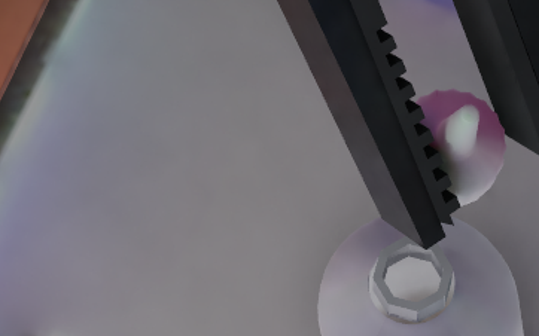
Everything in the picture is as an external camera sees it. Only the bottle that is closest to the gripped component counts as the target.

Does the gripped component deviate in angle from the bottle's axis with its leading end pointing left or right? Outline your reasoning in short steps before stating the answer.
Leading end at (445, 153)
30 mm back along its center line: (469, 119)
If it were straight, that would be at (450, 77)
The difference has a component of 20.4 px right
At about 7.29 px/mm, that's 20.4 / 7.29 = 2.8 mm
Its upper end leans asin(2.8 / 30) = 5° that way, so its leading end points left
Final answer: Left
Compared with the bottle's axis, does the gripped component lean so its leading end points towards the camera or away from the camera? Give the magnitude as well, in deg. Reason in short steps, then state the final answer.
If it were straight, the gripped component would be seen about 21° from end-on
It's seen about 11° from end-on
Its upper end leans 21 - 11 = 10° towards the camera, so its leading end points away from the camera
Final answer: Away, 10°
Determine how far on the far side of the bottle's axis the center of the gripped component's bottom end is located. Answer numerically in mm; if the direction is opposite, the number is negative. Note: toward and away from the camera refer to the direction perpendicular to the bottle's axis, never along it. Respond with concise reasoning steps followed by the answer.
Leading end at (445, 153), bottle at (412, 273)
Gap along the axis ≈ 34.4 mm
Pushed straight on, it lands at (440, 229)
Its miss has a component of 45.4 px away from the camera
Scale that way ≈ 5.93 px/mm
Offset = 45.4 / 5.93 = 7.7 mm
Final answer: 7.7
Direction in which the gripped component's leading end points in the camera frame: [-0.10, 0.13, 0.99]
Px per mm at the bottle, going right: 6.3
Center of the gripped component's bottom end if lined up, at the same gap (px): (415, 200)
